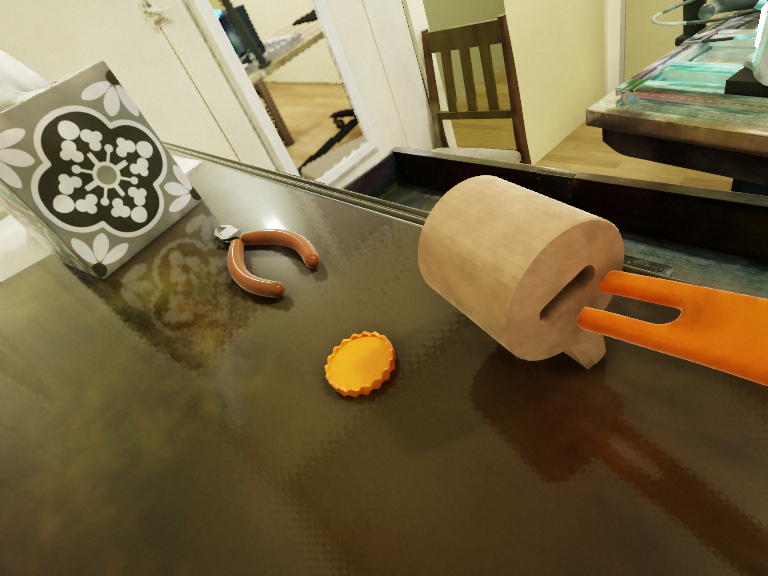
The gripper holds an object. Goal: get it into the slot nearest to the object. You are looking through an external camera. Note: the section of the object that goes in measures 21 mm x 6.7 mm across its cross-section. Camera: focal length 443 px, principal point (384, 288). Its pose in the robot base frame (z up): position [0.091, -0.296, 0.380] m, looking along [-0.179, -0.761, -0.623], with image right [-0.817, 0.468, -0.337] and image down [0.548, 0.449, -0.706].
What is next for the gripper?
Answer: Swing the object's tail end 14° down in the image and 7° farther from the camera, pivoting on its leading end. Move the object 2.9 mm down in the image and 6.9 mm closer to the camera. Then push it straight in.
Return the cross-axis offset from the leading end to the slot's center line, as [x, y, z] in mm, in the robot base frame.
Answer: [6.3, 0.0, 4.1]
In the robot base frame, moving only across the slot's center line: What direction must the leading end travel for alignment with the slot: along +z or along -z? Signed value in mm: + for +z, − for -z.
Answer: +4.1
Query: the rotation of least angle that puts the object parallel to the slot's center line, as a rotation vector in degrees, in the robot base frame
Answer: [-14, 0, -8]
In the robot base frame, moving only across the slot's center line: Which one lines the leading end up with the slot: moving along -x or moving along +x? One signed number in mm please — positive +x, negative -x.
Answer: +6.3
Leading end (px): (593, 298)
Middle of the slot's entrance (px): (567, 295)
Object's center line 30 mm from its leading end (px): (704, 325)
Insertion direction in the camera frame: [-0.47, -0.45, 0.76]
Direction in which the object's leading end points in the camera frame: [-0.48, -0.19, 0.86]
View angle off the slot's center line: 59°
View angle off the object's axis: 56°
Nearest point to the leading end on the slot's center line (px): (577, 300)
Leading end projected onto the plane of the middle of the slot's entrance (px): (584, 293)
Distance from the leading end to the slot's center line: 7.5 mm
